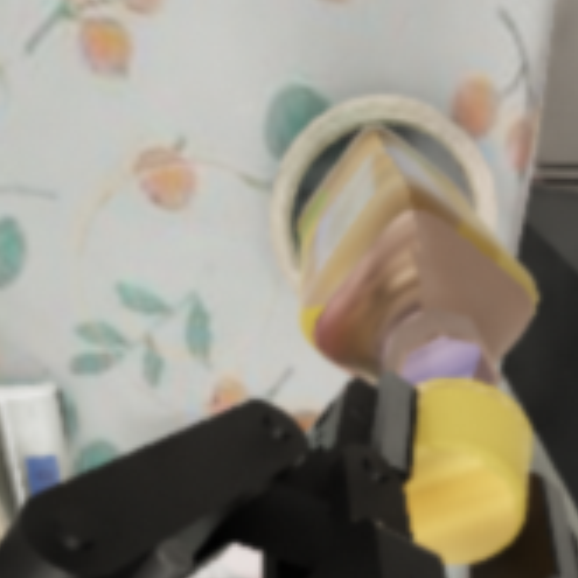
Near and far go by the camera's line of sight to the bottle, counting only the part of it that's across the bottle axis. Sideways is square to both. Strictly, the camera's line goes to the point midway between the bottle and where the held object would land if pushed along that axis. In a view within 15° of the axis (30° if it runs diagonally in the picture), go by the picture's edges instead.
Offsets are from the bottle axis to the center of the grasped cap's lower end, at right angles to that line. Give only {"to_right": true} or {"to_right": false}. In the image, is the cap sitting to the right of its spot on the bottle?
{"to_right": false}
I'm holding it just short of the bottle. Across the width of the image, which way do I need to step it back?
To the right.
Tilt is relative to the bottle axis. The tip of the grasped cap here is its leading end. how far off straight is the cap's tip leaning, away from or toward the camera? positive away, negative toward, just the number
-7°
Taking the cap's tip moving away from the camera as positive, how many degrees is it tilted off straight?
-7°
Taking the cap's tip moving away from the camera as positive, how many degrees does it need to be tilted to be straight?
7°
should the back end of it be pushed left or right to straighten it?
right
